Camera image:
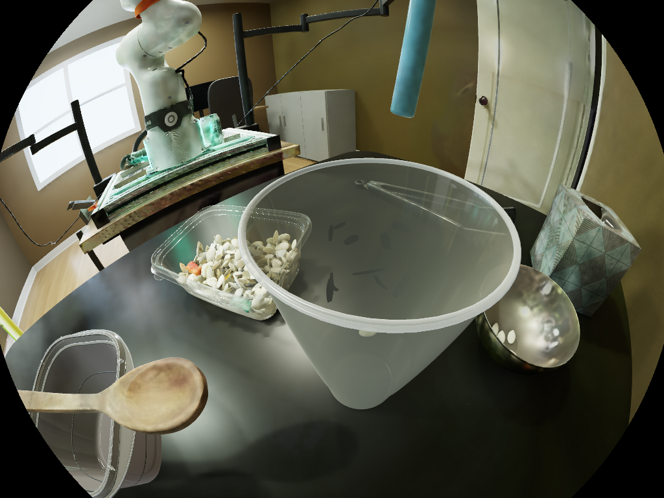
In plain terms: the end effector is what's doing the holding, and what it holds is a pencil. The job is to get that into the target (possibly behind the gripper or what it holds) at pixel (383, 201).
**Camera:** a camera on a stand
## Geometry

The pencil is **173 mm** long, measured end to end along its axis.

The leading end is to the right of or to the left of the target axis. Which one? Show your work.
Leading end at (401, 115), target at (383, 201)
Gap along the axis ≈ 29.9 mm
Pushed straight in, it lands at (394, 208)
Its miss has a component of 11.7 px right
Scale that way ≈ 2.98 px/mm
Offset = 11.7 / 2.98 = 3.9 mm
Answer: Right
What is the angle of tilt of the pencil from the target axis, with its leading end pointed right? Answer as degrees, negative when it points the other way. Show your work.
Leading end at (401, 115)
20 mm back along its center line: (415, 48)
If it were straight, that would be at (402, 46)
The difference has a component of 12.8 px right
At about 3.87 px/mm, that's 12.8 / 3.87 = 3.3 mm
Its back end leans asin(3.3 / 20) = 9° that way, so its leading end points left
Answer: -9
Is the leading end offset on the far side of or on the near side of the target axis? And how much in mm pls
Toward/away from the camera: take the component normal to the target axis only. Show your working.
Leading end at (401, 115), target at (383, 201)
Gap along the axis ≈ 29.9 mm
Pushed straight in, it lands at (394, 208)
Its miss has a component of 5.7 px to the near side
Scale that way ≈ 1.43 px/mm
Offset = 5.7 / 1.43 = 4.0 mm
Answer: Near side, 4.0 mm
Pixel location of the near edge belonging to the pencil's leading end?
(402, 117)
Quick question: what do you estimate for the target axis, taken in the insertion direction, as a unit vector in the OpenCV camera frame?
[0.05, 0.77, 0.64]
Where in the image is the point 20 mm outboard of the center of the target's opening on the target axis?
(386, 144)
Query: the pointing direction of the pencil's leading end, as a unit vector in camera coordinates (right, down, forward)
[-0.12, 0.75, 0.65]
